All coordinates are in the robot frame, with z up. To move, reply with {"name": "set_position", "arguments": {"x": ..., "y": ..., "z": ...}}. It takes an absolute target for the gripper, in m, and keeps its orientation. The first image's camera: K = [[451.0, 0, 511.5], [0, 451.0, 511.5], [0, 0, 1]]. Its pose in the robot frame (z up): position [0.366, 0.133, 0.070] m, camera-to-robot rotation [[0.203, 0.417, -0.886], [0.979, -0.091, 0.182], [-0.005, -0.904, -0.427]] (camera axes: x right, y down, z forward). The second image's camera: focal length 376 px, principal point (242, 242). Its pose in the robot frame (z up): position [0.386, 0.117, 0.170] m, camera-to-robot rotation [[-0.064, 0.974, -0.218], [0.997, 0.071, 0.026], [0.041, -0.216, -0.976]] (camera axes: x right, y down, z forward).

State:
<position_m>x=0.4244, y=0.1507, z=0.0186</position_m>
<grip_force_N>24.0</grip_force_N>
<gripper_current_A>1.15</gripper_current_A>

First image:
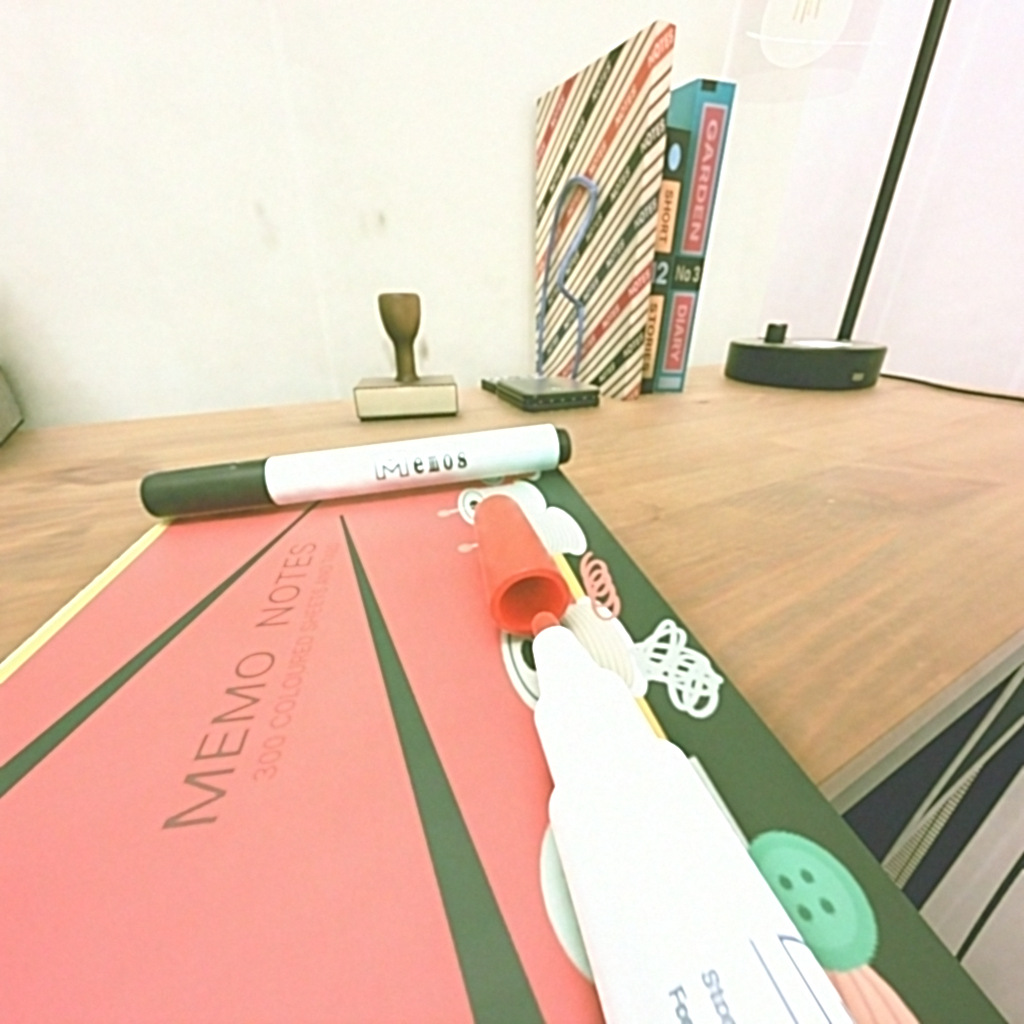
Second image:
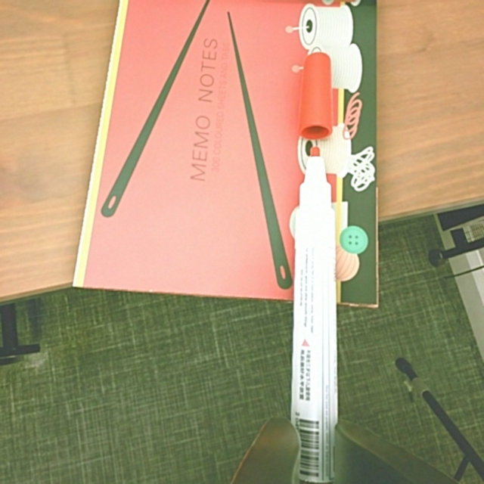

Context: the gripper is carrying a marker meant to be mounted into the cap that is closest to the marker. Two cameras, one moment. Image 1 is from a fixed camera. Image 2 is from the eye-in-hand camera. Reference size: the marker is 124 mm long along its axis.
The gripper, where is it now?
x=0.4244, y=0.1507, z=0.0186

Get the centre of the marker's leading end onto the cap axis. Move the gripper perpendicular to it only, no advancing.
{"name": "set_position", "arguments": {"x": 0.4243, "y": 0.1512, "z": 0.0148}}
